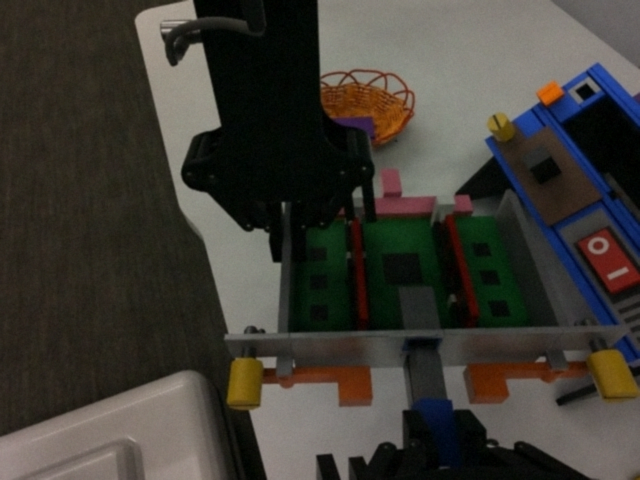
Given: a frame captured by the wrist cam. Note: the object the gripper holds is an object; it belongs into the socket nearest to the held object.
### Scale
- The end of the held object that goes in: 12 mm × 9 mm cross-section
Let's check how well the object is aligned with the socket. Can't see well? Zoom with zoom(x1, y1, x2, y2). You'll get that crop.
zoom(350, 300, 500, 450)
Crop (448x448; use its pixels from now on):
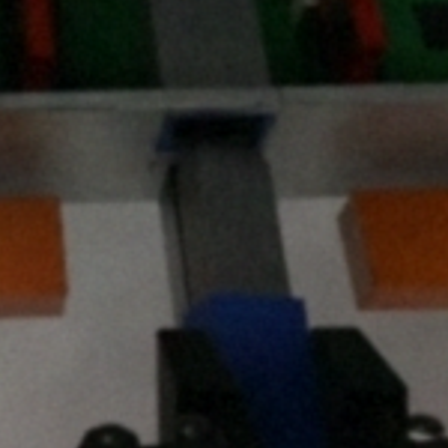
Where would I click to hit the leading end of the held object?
x=219, y=154
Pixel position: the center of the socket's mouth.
x=215, y=133
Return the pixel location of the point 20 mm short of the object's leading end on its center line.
x=238, y=284
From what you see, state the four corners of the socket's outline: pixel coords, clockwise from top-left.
x=178, y=120, x=263, y=118, x=251, y=146, x=169, y=147
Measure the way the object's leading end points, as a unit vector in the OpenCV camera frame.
[0.00, -0.81, 0.59]
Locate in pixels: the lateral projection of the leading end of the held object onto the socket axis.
x=218, y=153
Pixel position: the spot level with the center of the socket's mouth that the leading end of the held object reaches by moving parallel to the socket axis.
x=216, y=134
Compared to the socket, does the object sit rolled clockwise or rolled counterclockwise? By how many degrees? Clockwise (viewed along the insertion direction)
clockwise, 14°
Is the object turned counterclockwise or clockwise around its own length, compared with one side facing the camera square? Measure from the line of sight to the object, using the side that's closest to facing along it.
clockwise
